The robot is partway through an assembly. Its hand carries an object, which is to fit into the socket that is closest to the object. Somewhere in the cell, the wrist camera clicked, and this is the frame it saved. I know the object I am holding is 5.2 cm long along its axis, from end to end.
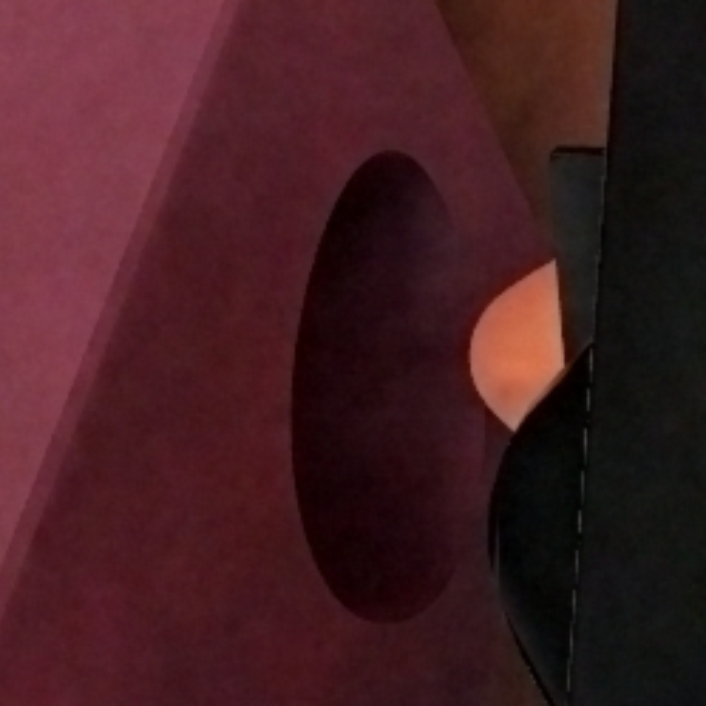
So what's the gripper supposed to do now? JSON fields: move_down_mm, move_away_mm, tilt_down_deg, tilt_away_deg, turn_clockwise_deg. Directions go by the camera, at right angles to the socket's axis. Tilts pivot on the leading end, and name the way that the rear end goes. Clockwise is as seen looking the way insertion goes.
{"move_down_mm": 2.9, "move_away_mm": 1.7, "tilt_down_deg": -5, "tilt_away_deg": 5, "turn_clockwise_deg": 0}
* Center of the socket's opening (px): [401, 392]
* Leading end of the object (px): [477, 350]
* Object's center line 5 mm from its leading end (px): [540, 355]
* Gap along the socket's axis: 6.8 mm
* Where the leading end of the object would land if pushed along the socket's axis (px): [392, 352]
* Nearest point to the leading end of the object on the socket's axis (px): [486, 390]
